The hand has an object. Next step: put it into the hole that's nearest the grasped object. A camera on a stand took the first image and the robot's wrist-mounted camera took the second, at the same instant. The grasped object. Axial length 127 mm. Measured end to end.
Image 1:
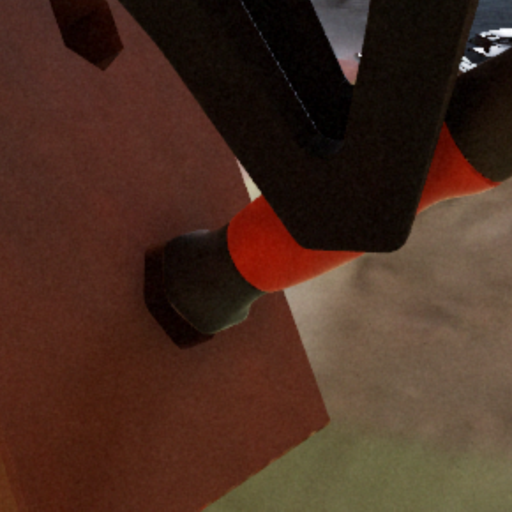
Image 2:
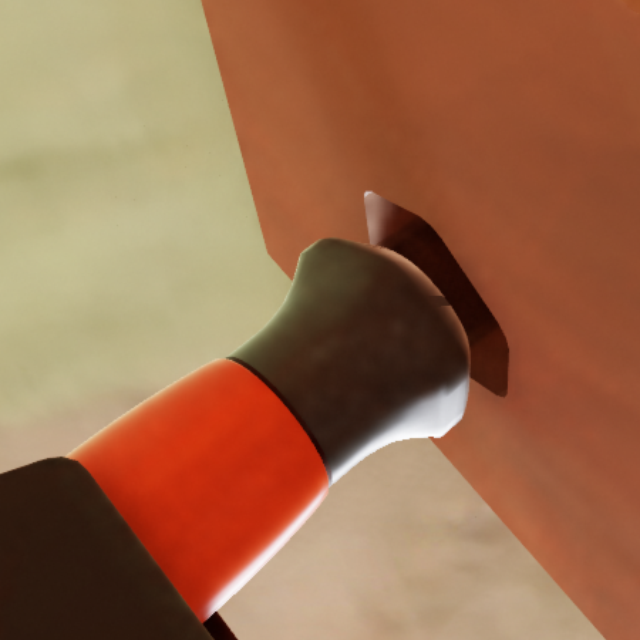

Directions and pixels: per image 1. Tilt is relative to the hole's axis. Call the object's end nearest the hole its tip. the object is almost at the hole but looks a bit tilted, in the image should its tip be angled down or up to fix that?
its tip should be angled up.
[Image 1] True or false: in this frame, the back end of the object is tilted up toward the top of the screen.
True
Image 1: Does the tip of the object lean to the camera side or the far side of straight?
It leans to the far side, by 4.4°.
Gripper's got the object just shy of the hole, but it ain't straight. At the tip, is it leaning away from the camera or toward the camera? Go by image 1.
Away
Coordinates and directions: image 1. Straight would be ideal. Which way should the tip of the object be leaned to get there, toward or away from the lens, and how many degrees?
Toward the lens, 4.4°
